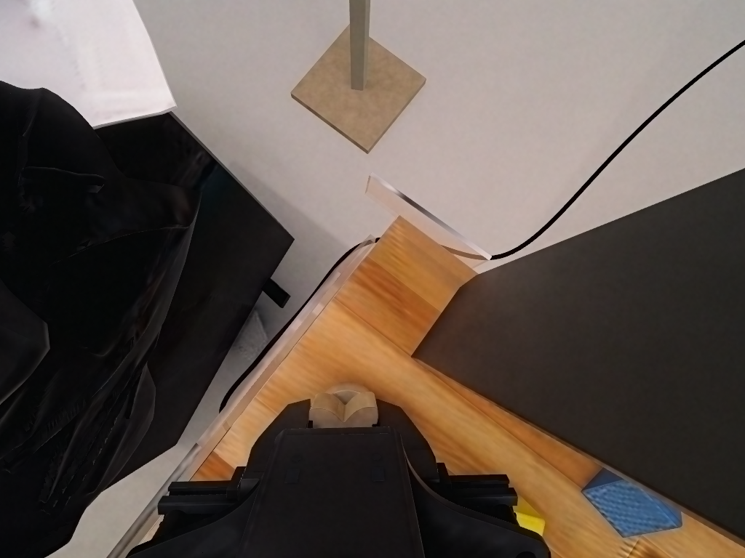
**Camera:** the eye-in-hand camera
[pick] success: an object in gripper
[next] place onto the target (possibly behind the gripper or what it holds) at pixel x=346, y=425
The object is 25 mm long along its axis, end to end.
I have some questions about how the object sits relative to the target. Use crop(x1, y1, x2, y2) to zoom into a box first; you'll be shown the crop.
crop(270, 340, 420, 490)
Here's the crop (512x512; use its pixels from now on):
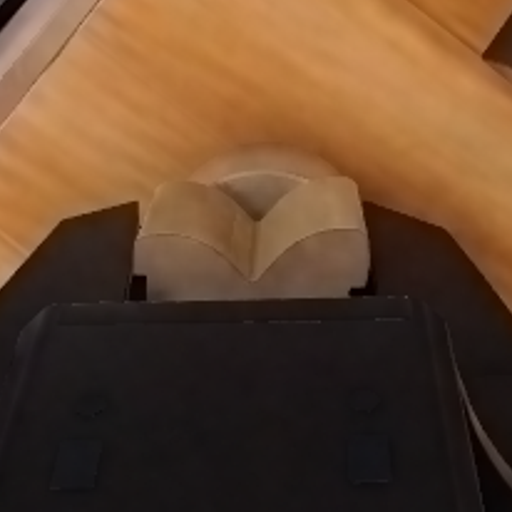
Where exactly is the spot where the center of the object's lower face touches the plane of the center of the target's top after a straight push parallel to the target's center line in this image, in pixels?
[259, 275]
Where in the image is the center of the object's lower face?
[258, 282]
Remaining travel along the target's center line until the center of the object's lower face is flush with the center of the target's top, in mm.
Hard to tell from nearly end-on: about 0 to 19 mm. A look from the side would help.
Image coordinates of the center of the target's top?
[260, 291]
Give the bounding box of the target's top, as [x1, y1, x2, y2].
[142, 171, 379, 413]
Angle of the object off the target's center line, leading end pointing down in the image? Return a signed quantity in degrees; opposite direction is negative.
-4
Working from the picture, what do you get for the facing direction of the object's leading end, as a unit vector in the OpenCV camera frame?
[-0.04, 0.06, 1.00]
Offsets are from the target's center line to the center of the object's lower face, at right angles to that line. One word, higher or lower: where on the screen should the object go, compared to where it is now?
lower
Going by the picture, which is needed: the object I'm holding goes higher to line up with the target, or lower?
lower
